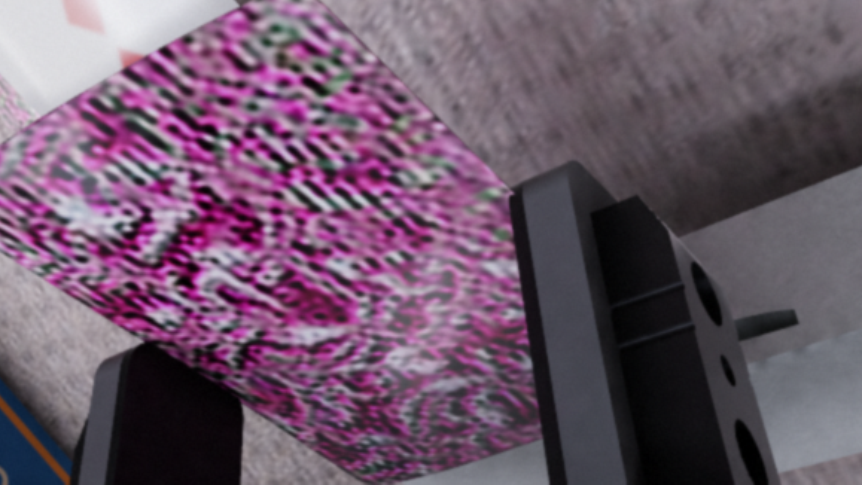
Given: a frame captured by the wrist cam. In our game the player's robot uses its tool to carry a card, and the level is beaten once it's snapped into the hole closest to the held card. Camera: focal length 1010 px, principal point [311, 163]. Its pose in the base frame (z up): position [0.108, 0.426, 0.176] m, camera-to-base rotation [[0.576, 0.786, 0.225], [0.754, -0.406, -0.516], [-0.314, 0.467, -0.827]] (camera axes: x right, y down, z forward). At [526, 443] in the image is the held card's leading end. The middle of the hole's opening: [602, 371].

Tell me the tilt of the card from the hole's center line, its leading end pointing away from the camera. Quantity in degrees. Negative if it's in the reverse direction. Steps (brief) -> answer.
Leading end at [526, 443]
50 mm back along its center line: [312, 280]
If it were straight, that would be at [299, 299]
The difference has a component of 0.2 px farther from the camera
At about 5.3 px/mm, that's 0.2 / 5.3 = 0.0 mm
Its back end leans asin(0.0 / 50) = 0° that way
Final answer: 0
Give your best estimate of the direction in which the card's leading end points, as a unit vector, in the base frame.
[0.91, -0.04, -0.41]
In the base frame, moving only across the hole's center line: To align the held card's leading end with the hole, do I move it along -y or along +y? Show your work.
Move down in the image ≈ -15.5 mm, along [0.30, -0.74, 0.60]
Move farther from the camera ≈ 3.2 mm, along [-0.33, -0.67, -0.66]
y: -15.5 × -0.74 + 3.2 × -0.67 = 9.3 mm
Final answer: +y
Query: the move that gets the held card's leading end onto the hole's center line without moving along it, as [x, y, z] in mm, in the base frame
[-5.7, 9.2, -11.5]
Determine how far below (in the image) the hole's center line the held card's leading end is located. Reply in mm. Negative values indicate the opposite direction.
+15.5
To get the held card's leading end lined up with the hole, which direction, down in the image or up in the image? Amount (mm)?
Up, 15.5 mm
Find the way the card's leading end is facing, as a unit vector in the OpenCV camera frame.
[0.62, 0.54, 0.56]
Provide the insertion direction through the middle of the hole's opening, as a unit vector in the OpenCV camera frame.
[0.66, 0.50, 0.57]
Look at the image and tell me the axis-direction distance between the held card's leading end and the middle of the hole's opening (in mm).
9.8 mm
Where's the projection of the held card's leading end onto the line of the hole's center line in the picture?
[569, 346]
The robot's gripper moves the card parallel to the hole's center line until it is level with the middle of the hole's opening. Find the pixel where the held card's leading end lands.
[560, 465]
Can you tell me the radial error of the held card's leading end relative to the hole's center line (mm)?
15.8 mm
